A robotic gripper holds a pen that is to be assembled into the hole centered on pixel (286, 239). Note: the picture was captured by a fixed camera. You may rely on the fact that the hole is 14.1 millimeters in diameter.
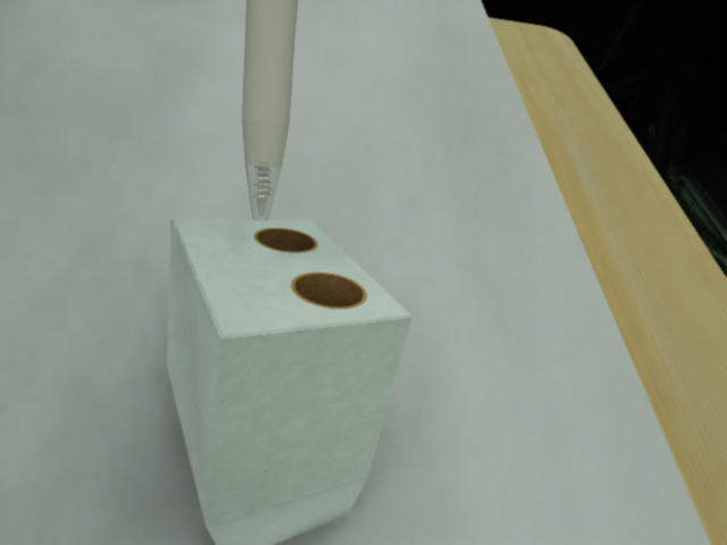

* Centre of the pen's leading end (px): (260,220)
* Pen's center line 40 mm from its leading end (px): (270,24)
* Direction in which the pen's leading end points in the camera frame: [-0.11, 0.96, 0.27]
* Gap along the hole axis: 6.8 mm
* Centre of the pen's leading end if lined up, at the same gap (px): (289,213)
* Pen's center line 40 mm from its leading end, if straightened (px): (282,21)
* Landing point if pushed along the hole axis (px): (257,248)

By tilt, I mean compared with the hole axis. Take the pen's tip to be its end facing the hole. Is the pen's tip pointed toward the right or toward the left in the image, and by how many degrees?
Toward the right, 3°

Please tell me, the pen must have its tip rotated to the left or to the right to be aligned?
To the left.

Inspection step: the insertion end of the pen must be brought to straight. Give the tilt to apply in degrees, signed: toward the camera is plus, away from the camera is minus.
-9°

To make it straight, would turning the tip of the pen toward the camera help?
No

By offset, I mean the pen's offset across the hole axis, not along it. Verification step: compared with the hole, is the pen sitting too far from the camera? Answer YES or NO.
NO

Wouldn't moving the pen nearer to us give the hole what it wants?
No
